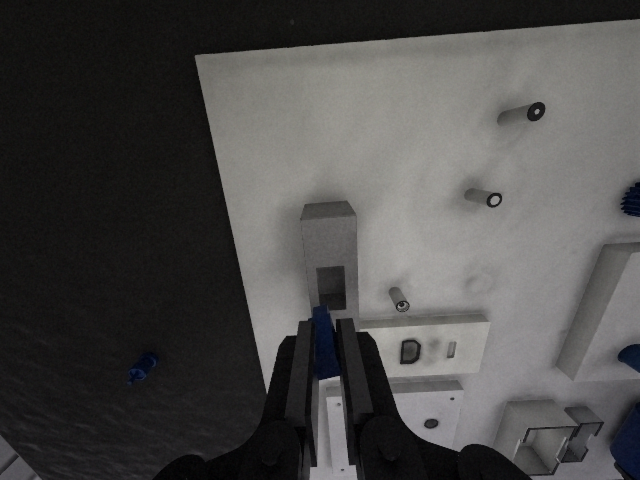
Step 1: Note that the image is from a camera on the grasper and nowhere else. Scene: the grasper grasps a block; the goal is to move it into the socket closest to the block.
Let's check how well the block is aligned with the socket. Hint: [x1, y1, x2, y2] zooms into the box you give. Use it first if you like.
[260, 240, 420, 400]
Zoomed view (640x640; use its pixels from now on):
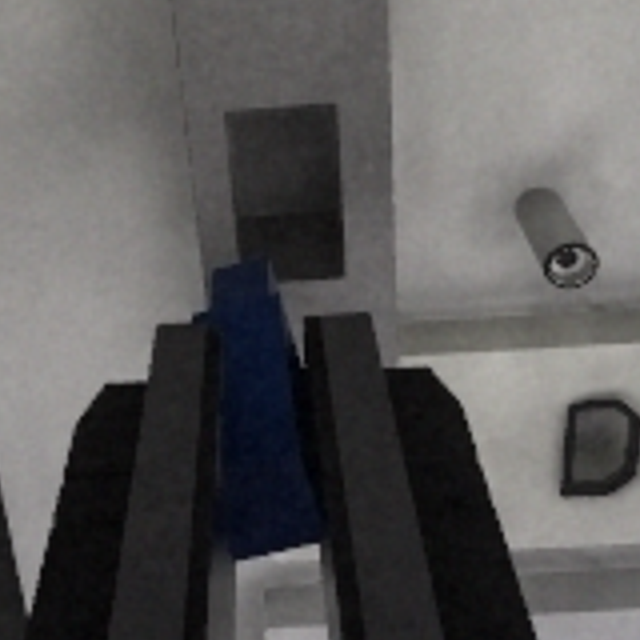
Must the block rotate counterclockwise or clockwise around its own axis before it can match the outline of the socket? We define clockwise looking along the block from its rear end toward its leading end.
clockwise
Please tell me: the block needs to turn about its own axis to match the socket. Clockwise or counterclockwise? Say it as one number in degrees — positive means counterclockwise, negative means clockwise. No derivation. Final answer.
-11
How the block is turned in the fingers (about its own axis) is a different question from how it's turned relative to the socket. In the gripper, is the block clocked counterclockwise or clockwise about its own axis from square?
counterclockwise
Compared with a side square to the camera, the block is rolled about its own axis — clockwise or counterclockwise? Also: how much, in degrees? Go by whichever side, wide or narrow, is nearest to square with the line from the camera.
counterclockwise, 15°
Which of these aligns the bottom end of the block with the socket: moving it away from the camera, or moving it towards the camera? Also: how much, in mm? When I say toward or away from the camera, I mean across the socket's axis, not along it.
towards, 9.5 mm
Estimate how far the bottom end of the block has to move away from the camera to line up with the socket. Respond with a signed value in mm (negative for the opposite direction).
-9.5
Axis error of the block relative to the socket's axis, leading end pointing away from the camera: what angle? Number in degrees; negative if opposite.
6
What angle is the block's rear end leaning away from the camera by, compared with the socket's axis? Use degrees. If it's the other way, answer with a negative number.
-6
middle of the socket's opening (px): (287, 197)
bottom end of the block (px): (262, 331)
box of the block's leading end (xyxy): [212, 255, 310, 403]
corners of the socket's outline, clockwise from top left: (223, 111), (337, 102), (346, 278), (240, 285)
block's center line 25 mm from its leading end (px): (265, 504)
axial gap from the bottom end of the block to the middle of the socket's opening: 12.4 mm
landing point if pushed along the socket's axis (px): (259, 263)
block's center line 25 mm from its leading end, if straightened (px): (270, 529)
